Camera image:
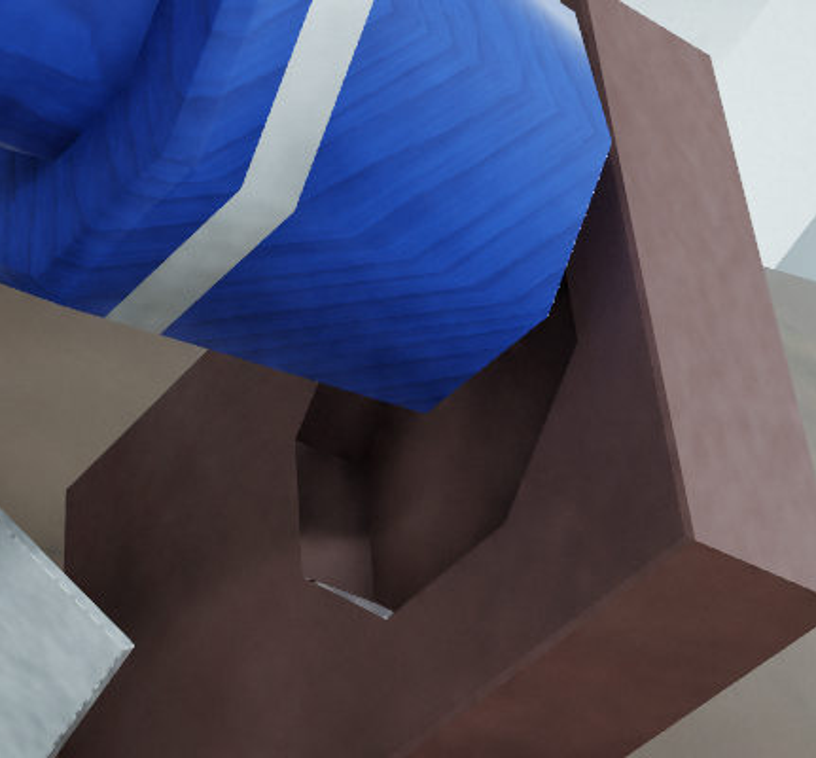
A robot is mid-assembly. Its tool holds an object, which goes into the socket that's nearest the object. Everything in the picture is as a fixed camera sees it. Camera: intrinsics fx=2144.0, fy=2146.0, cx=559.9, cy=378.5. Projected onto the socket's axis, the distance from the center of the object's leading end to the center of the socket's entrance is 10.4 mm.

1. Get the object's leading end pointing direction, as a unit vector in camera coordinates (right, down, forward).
[0.70, 0.29, 0.65]

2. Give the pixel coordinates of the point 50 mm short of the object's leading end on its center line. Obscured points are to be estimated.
(159, 64)

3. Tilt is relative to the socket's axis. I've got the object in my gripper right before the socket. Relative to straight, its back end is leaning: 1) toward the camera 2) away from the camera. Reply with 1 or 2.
1

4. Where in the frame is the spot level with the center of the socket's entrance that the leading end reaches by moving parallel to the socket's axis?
(506, 230)

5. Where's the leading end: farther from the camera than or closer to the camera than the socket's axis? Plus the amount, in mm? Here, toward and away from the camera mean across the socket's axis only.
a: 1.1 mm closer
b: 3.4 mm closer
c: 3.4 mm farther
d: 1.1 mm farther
a

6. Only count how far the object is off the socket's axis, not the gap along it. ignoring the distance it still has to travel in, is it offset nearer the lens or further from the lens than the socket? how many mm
nearer the lens, 1.1 mm

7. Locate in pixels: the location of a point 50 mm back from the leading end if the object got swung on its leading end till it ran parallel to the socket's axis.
(146, 48)

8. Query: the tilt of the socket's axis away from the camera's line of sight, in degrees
59.1 degrees

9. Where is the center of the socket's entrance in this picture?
(425, 394)

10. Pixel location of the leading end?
(450, 201)
